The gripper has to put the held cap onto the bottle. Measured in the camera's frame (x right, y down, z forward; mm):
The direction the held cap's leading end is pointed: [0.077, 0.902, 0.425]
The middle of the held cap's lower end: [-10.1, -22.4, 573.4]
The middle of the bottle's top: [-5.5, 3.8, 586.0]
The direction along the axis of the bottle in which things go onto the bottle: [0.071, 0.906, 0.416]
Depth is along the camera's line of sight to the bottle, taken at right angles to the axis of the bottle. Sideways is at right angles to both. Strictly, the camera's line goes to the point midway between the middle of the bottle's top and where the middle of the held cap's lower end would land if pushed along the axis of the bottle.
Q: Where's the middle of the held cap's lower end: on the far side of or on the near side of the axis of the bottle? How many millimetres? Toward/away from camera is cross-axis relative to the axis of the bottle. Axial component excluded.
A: Near side, 0.4 mm
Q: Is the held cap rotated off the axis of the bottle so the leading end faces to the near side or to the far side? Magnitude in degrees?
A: Far side, 0.5 degrees
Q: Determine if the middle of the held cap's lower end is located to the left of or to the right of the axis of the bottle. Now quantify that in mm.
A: Left, 2.5 mm
